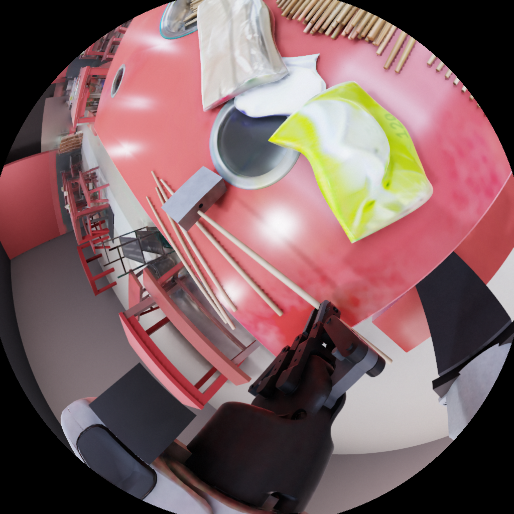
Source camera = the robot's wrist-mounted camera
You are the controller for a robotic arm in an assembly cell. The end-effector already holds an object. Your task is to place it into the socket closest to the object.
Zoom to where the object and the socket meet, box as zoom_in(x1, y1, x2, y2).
zoom_in(160, 160, 260, 260)
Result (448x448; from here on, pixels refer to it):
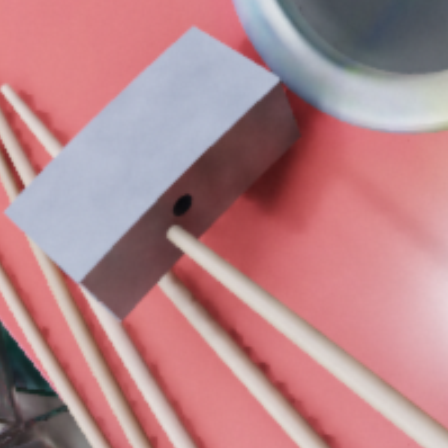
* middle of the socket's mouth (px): [182, 205]
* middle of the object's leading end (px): [172, 230]
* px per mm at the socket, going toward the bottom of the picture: 4.0
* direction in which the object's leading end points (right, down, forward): [-0.78, -0.61, 0.12]
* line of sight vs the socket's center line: 54°
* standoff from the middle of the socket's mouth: 2 mm
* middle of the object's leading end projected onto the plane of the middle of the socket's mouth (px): [166, 226]
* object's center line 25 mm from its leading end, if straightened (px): [237, 284]
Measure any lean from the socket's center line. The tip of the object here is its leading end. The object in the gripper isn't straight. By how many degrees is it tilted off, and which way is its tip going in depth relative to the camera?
6°, tip toward the camera
